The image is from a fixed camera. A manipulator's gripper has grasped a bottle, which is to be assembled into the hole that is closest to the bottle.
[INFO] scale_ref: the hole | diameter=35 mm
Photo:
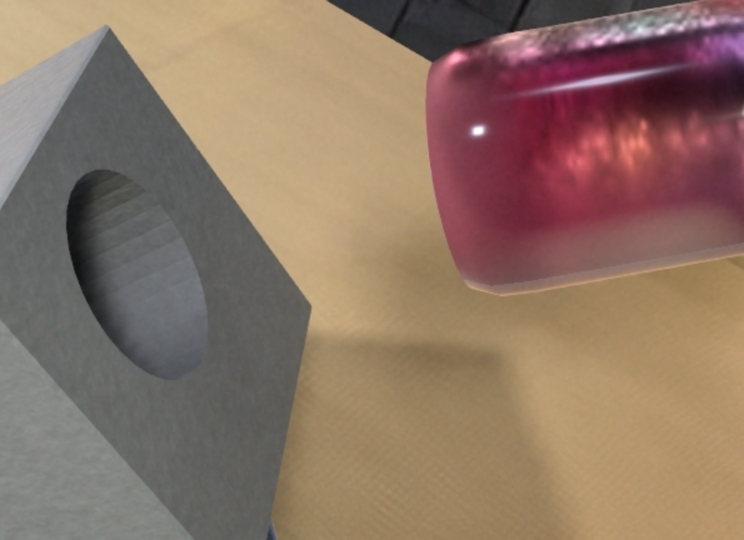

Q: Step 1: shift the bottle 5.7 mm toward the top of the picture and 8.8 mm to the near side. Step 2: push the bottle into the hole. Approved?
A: No. That move goes the wrong way. Tilt the bottle's tail end 14.2° toward the top of the picture and 3.6° to the near side, pivoting on its leading end. Move the bottle 5.7 mm toward the top of the picture and 8.8 mm to the far side. Then push it straight in.
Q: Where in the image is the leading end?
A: (452, 175)
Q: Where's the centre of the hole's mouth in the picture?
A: (141, 273)
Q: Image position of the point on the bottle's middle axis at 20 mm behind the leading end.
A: (608, 148)
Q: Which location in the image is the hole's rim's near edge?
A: (84, 297)
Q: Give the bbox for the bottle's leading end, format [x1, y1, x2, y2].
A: [420, 60, 479, 291]
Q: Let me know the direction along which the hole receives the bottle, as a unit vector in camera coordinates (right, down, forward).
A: [-0.83, 0.37, 0.41]
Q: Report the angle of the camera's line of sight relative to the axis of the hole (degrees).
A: 60.1
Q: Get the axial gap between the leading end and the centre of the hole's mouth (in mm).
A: 53.5
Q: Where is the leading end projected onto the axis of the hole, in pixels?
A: (449, 129)
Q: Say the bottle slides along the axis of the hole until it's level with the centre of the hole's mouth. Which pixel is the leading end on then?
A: (130, 319)
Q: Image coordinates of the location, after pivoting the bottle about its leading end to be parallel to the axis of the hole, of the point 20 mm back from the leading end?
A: (596, 111)
